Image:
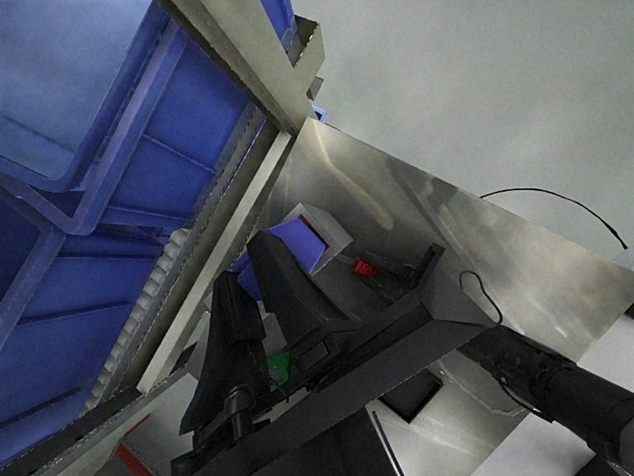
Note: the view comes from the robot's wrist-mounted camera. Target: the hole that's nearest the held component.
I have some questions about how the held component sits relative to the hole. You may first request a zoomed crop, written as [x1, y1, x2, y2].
[210, 180, 370, 340]
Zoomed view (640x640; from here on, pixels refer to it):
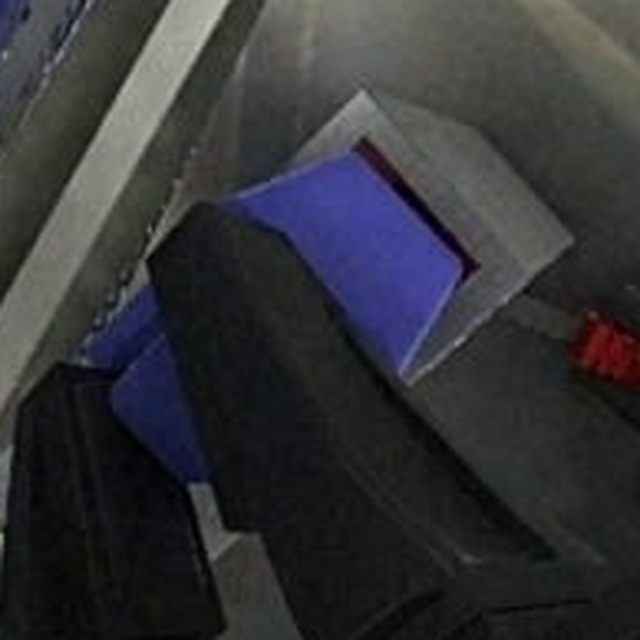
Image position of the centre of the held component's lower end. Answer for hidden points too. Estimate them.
(349, 265)
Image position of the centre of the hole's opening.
(357, 261)
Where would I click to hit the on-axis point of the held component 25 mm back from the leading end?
(316, 293)
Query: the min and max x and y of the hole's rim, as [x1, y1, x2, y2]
[243, 135, 480, 384]
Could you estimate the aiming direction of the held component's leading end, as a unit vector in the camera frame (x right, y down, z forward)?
[0.20, -0.21, 0.96]
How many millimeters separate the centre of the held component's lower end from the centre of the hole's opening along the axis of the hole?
Can't tell exactly from this far: probably 0 to 17 mm. A closer look would help.
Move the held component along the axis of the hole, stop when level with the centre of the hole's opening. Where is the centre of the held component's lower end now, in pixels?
(357, 263)
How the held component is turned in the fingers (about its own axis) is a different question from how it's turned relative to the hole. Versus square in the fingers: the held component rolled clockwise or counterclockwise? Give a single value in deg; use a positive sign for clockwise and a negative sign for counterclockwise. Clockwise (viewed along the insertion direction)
1
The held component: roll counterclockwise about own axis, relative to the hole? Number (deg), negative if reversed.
1
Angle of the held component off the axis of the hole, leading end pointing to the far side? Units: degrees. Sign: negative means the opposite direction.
0
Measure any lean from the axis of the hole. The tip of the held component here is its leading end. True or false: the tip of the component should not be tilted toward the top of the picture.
True
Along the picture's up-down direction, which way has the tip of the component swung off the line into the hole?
Upward
